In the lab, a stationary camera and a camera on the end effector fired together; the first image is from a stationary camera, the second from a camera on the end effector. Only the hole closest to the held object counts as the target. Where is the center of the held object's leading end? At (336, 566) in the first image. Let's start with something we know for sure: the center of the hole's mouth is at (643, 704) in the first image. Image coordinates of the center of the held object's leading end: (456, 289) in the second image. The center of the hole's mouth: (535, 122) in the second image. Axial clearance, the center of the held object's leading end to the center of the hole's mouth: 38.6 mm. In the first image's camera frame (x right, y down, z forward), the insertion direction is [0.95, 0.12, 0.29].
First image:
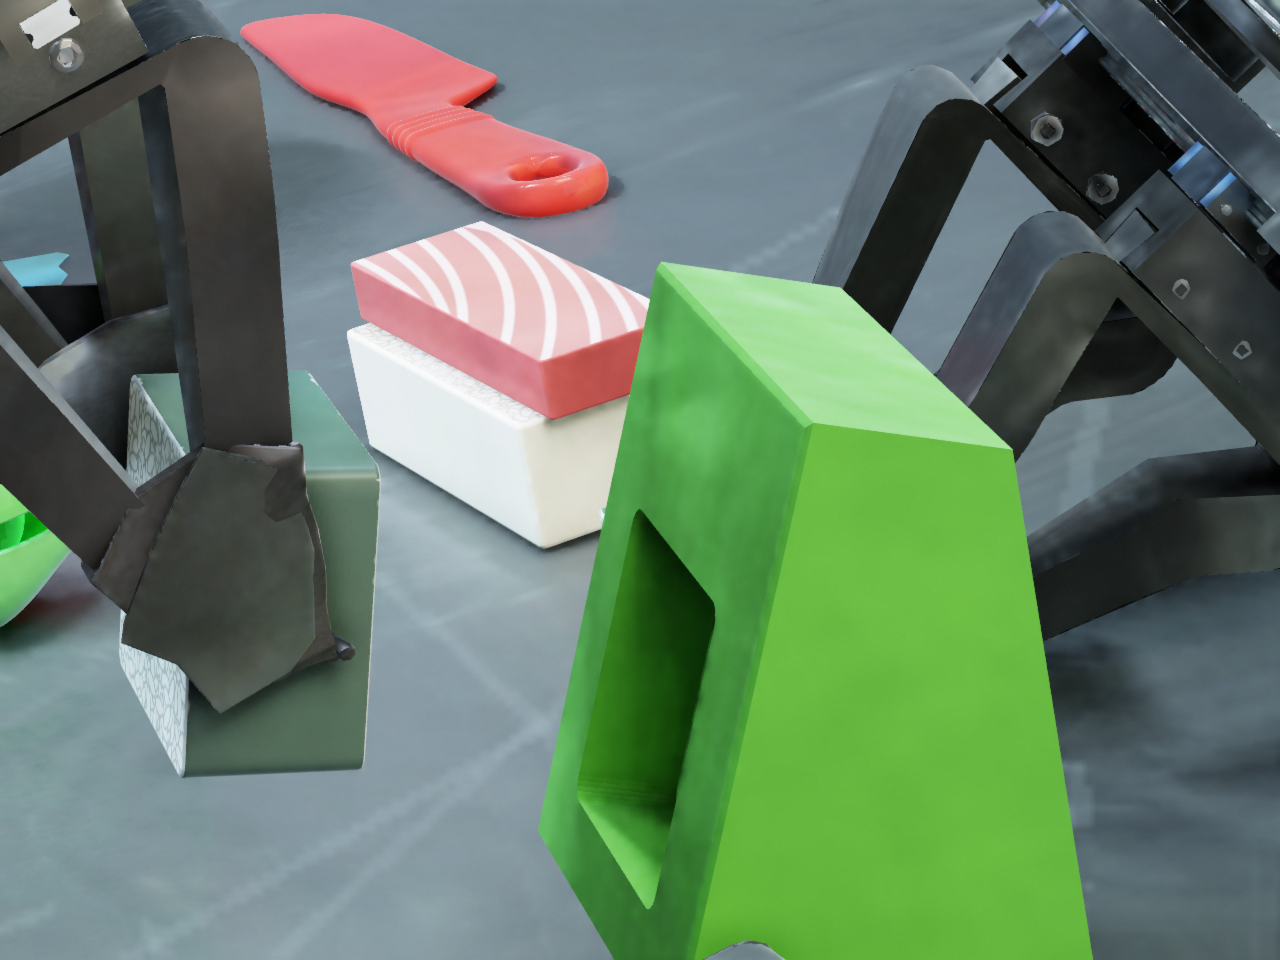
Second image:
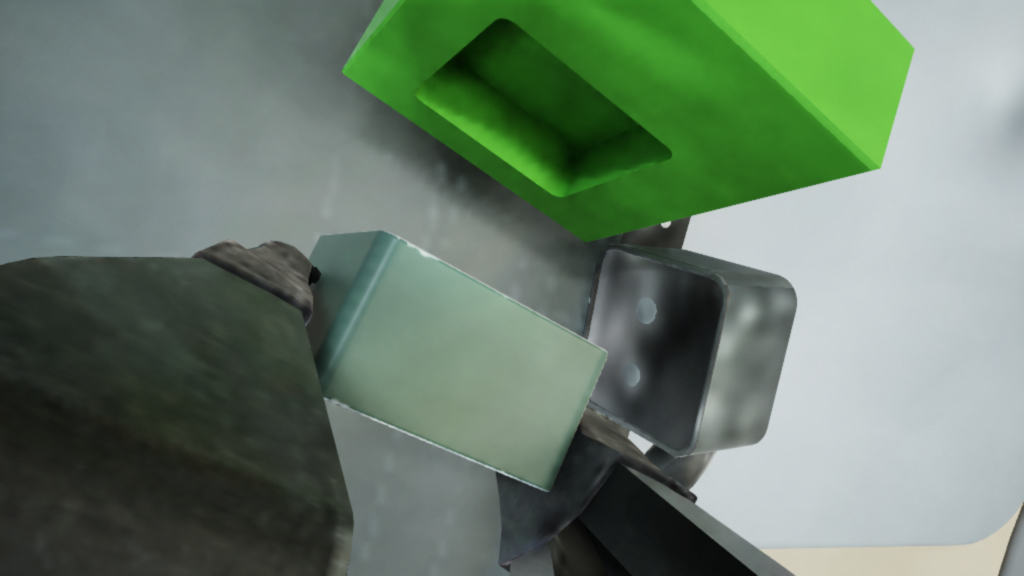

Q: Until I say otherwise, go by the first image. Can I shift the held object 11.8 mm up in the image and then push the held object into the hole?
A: Not yet. That move goes the wrong way. Swing the held object's rear end 9° up in the image, pivoting on its leading end. Move the held object 11.8 mm down in the image. Then guide it straight in.

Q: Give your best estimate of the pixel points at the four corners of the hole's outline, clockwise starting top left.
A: (636, 503), (718, 608), (650, 916), (574, 794)

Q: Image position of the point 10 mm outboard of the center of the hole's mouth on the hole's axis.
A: (562, 695)

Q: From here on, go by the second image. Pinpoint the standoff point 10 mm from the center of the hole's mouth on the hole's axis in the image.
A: (514, 167)

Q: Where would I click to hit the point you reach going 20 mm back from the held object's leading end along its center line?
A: (398, 411)

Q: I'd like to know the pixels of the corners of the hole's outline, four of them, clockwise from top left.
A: (410, 93), (502, 13), (678, 155), (558, 199)

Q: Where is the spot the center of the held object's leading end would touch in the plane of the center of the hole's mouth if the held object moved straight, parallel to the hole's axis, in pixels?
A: (551, 89)

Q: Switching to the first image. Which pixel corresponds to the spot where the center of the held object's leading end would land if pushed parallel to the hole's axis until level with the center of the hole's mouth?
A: (654, 605)
